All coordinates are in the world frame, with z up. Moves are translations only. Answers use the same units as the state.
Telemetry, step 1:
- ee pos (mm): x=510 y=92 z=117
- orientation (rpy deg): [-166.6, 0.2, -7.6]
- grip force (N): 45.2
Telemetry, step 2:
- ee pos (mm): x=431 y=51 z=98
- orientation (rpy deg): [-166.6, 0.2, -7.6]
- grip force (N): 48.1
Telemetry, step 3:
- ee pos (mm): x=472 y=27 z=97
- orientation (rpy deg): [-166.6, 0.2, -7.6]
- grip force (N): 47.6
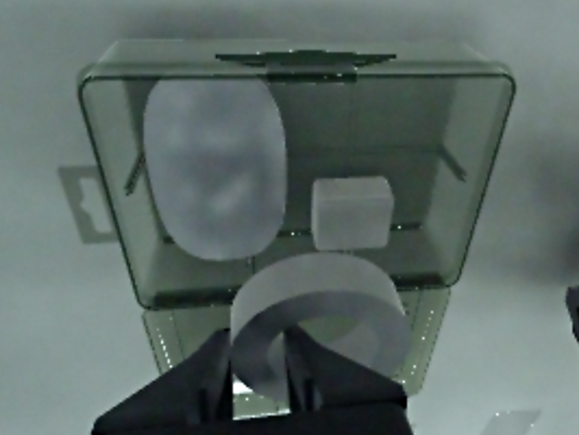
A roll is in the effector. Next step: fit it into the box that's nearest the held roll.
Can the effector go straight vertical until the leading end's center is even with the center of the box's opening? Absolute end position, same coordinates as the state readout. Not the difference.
x=472 y=27 z=59

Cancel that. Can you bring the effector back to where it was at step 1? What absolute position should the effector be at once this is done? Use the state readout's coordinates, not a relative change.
x=510 y=92 z=117

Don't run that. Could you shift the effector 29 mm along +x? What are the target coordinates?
x=501 y=27 z=97
